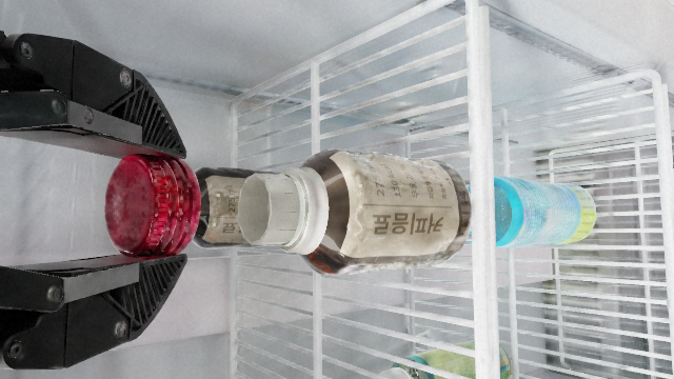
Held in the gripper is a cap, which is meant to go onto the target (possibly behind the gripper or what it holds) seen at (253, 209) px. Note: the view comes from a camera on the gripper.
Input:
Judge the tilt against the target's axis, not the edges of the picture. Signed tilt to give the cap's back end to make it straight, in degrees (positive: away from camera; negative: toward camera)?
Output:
+14°
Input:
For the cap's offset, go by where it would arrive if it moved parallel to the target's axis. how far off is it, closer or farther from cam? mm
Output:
closer, 9.8 mm
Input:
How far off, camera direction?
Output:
9.8 mm too close to the camera.
